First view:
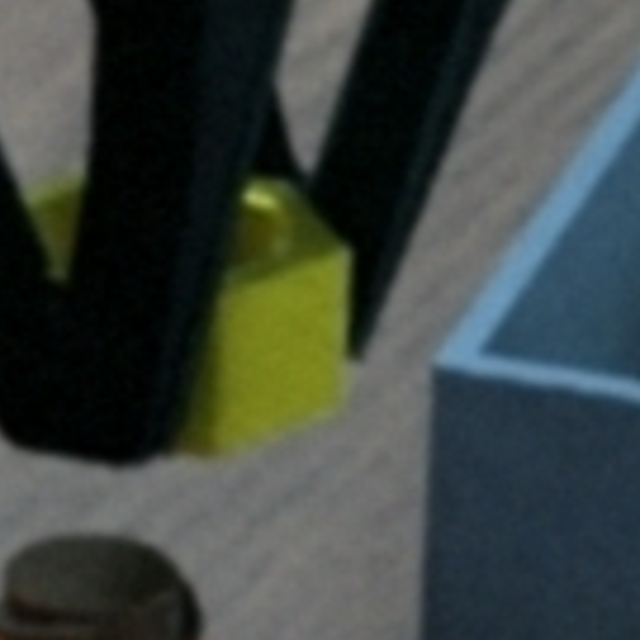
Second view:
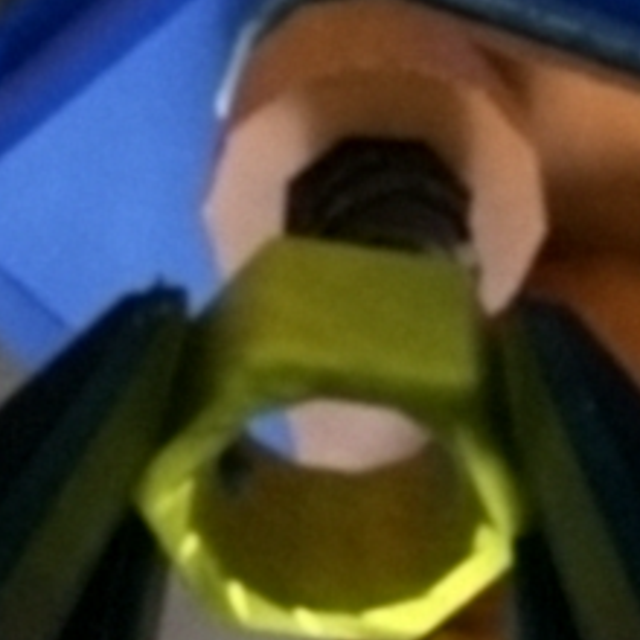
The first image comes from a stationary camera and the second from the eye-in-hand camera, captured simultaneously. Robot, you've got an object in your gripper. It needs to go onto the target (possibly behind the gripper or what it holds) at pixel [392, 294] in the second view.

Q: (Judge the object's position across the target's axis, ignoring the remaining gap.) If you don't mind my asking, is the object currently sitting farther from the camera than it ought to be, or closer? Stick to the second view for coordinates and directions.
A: closer
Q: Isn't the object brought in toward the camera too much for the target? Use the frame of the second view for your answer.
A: Yes
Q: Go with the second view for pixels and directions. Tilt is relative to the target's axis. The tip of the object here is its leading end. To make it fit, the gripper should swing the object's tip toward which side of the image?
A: Left
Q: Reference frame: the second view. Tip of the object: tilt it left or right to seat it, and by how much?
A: Left by 4°
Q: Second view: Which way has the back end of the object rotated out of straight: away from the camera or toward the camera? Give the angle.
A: Away from the camera, 3°
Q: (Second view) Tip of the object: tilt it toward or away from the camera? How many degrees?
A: Away, 3°
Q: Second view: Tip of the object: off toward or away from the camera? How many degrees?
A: Toward, 3°
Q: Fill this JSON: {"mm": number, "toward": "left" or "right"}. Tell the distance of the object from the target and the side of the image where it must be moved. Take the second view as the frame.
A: {"mm": 5.4, "toward": "right"}
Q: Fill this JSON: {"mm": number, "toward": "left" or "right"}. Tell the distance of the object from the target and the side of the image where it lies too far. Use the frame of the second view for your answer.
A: {"mm": 5.4, "toward": "left"}
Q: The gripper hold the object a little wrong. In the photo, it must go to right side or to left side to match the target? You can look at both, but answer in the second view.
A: Right side
